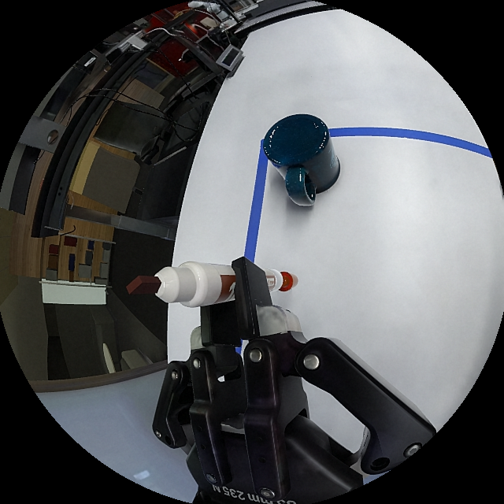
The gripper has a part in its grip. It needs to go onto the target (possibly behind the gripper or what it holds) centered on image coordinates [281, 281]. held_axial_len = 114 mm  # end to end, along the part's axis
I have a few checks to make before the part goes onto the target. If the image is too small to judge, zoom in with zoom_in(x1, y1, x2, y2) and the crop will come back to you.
zoom_in(230, 230, 330, 330)
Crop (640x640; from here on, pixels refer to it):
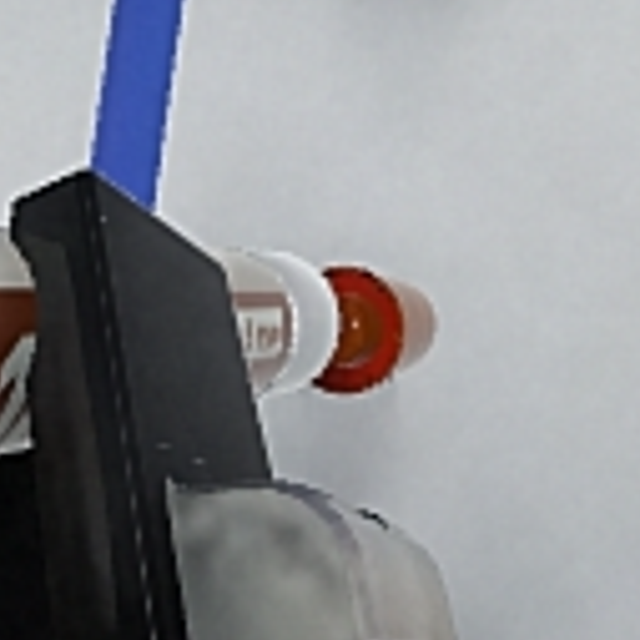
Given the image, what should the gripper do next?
Swing the part's tail end 6° to the far side, pivoting on its leading end. Shift the part 1.8 mm toward the bottom of the picture. Then guide it straight on.
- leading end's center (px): (271, 322)
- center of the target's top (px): (328, 332)
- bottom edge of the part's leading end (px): (276, 393)
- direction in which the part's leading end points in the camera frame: [0.44, 0.12, 0.89]
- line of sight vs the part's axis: 20°
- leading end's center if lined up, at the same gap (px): (272, 336)
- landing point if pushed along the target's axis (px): (327, 319)
